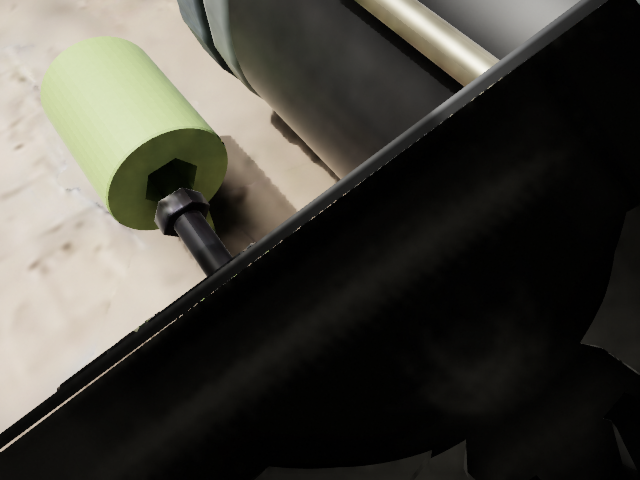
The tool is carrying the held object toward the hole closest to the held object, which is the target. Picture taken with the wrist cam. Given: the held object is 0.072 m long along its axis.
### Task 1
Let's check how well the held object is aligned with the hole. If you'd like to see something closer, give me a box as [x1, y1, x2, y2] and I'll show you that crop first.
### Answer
[120, 120, 300, 300]
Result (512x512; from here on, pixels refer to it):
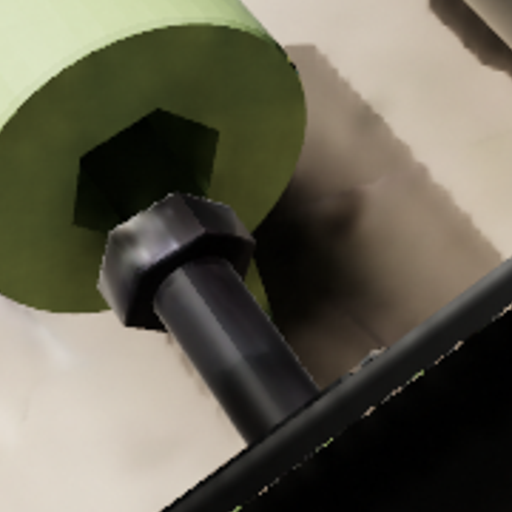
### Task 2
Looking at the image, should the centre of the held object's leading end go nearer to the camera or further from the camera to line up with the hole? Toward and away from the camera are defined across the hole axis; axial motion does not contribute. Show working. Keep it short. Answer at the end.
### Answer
Leading end at x=161, y=242, hole at x=147, y=177
Gap along the axis ≈ 3.8 mm
Pushed straight in, it lands at x=140, y=214
Its miss has a component of 27.3 px further from the camera
Scale that way ≈ 7.59 px/mm
Offset = 27.3 / 7.59 = 3.6 mm
Answer: nearer
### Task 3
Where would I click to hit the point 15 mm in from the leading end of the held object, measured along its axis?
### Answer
x=249, y=368
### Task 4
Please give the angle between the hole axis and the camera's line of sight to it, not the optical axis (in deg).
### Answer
50 deg
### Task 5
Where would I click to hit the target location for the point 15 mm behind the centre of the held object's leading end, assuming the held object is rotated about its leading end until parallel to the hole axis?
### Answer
x=249, y=360
